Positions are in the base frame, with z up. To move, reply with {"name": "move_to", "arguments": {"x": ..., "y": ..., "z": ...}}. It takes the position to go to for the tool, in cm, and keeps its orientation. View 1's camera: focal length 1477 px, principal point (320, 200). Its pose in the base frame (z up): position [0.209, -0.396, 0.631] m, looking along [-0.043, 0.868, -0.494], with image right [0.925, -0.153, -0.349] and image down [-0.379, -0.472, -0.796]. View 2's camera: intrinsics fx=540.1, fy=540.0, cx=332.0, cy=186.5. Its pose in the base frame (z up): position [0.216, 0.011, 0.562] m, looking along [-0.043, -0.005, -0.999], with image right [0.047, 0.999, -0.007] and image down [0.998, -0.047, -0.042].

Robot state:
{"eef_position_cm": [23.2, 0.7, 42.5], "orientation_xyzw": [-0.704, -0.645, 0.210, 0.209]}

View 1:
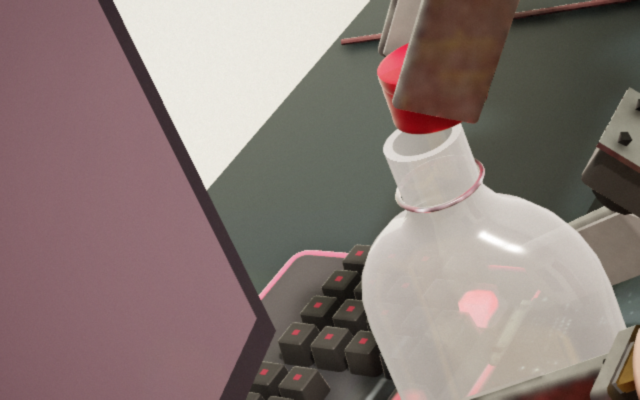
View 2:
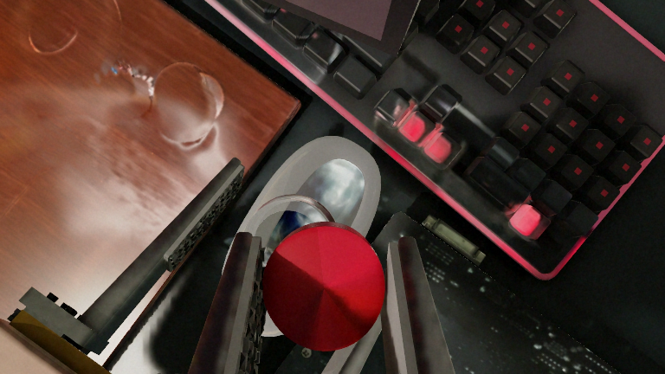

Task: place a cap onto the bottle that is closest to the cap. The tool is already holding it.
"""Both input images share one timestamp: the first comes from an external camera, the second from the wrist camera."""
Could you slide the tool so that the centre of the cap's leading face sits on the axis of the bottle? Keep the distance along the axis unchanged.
{"name": "move_to", "arguments": {"x": 22.3, "y": -0.3, "z": 42.5}}

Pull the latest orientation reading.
[-0.704, -0.645, 0.210, 0.209]
